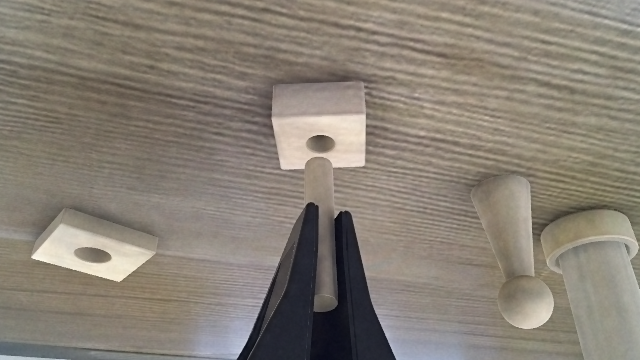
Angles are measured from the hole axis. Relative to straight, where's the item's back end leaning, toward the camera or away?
It's leaning toward the camera.
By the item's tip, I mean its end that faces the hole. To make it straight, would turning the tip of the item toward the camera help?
Yes
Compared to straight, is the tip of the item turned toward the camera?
No
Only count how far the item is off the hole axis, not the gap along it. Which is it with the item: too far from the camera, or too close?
Too close to the camera, 7 mm.
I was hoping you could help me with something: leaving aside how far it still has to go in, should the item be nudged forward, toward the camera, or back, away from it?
back
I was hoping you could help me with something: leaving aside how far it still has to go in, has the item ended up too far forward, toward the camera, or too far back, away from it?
forward
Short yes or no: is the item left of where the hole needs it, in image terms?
Yes
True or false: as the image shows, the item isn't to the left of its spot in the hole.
False
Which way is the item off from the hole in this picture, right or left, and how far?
Left, 1 mm
